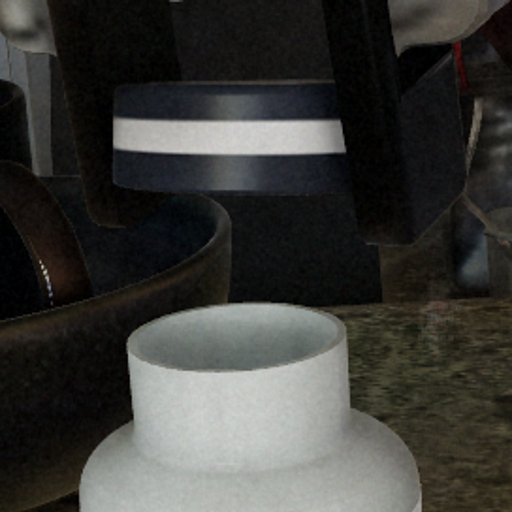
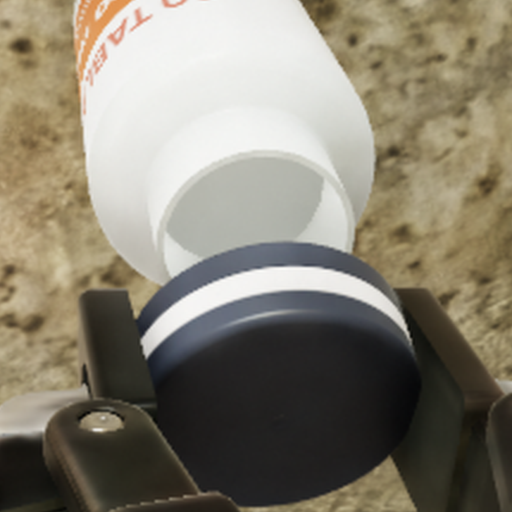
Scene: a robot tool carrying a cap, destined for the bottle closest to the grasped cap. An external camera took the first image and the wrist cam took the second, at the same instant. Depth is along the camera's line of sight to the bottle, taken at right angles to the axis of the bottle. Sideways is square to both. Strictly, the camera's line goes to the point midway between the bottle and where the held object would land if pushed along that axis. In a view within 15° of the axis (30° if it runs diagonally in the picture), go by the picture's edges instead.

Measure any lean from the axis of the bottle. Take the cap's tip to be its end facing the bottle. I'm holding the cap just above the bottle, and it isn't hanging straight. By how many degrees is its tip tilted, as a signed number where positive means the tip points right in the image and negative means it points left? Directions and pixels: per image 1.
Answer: -5°
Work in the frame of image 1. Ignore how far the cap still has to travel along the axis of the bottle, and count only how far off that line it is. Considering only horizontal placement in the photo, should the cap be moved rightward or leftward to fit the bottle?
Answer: It should be moved leftward.
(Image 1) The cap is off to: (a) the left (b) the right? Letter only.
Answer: b
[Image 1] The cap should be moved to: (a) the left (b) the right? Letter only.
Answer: a
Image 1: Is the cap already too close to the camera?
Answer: No
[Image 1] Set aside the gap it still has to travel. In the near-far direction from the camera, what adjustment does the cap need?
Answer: Move it nearer the camera.
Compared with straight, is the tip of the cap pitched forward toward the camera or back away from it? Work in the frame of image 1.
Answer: The tip is pitched forward toward the camera.
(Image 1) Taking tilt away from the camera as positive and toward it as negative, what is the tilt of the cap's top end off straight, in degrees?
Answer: +8°
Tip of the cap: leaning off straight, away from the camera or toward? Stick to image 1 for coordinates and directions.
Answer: Toward
